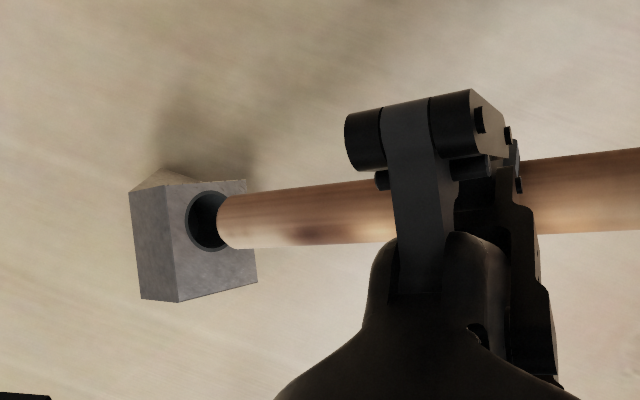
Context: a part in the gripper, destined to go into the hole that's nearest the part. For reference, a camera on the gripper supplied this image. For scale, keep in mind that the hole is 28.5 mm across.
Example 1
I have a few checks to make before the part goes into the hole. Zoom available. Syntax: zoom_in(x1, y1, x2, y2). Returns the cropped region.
zoom_in(150, 80, 430, 360)
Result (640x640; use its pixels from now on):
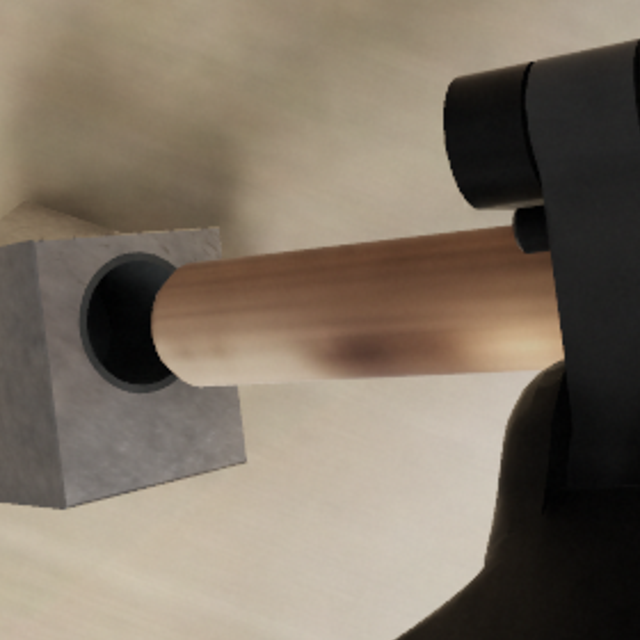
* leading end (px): (185, 325)
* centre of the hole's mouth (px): (142, 322)
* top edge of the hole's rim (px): (136, 260)
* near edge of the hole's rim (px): (87, 327)
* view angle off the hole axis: 33°
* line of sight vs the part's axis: 49°
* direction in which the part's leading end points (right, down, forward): [-0.86, 0.09, 0.51]
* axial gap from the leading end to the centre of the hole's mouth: 17.3 mm
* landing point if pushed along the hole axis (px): (141, 329)
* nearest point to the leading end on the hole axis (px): (186, 318)

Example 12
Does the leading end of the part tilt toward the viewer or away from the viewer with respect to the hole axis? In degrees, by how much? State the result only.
14° toward

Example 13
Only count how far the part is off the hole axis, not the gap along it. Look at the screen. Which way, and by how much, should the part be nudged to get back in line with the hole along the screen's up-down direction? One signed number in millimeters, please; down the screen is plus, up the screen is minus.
-1.6 mm

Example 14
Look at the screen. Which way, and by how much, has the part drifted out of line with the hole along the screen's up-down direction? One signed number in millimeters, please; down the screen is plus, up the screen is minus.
+1.6 mm

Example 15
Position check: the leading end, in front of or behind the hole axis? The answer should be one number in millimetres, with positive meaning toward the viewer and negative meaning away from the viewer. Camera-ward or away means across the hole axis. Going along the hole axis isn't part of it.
0.4
